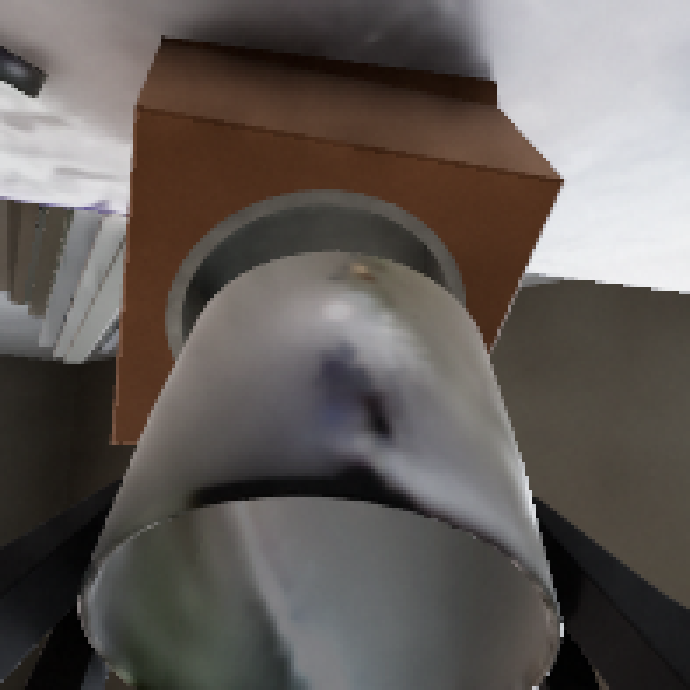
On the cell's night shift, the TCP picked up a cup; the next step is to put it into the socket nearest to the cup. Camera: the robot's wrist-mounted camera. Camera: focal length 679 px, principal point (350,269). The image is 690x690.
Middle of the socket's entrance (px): (321,326)
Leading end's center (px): (339,370)
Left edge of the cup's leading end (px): (194,377)
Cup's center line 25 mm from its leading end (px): (332,474)
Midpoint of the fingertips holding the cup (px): (327,518)
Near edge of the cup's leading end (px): (319,246)
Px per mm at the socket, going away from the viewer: 3.2
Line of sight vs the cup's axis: 44°
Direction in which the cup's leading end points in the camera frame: [0.03, -0.58, 0.82]
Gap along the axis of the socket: 32.6 mm
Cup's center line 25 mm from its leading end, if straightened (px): (356,469)
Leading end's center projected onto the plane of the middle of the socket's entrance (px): (323,279)
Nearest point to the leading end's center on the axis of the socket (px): (335,421)
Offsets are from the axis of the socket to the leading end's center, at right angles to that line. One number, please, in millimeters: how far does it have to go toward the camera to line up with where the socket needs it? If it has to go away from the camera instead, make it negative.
-13.8 mm
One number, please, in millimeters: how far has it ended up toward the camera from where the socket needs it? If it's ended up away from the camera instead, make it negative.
+13.8 mm
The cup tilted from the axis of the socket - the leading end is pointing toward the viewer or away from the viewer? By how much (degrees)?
1° toward
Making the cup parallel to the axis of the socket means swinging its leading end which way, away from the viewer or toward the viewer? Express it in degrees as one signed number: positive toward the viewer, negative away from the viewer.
-1
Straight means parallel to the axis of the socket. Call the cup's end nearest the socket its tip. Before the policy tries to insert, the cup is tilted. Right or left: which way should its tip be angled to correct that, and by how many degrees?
Left, 9 degrees
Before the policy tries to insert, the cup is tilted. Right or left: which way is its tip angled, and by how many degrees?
Right, 9 degrees
